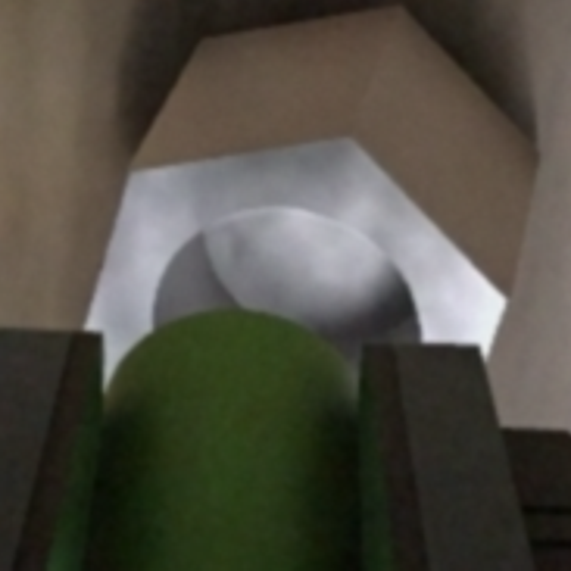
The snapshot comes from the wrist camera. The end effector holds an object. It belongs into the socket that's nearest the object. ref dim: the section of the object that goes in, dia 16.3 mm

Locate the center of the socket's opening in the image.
[286, 332]

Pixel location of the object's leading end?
[234, 416]

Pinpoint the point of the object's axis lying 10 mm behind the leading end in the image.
[228, 523]

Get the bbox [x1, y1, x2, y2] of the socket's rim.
[152, 207, 422, 454]

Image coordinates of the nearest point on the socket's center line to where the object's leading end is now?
[227, 491]

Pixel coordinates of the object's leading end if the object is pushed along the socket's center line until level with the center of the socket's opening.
[293, 265]

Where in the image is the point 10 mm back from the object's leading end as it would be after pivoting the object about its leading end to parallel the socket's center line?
[200, 502]

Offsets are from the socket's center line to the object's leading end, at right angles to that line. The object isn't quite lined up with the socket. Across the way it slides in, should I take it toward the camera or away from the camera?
away

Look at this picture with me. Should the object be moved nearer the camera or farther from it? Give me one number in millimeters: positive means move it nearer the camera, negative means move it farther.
-5 mm

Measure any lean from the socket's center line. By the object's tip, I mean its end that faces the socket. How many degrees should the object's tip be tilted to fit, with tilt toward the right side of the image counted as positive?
11°

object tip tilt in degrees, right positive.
-11

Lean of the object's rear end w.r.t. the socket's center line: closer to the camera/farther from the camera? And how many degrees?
4° farther

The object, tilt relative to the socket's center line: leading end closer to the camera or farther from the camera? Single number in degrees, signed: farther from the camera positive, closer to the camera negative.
-4

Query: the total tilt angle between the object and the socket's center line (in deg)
12
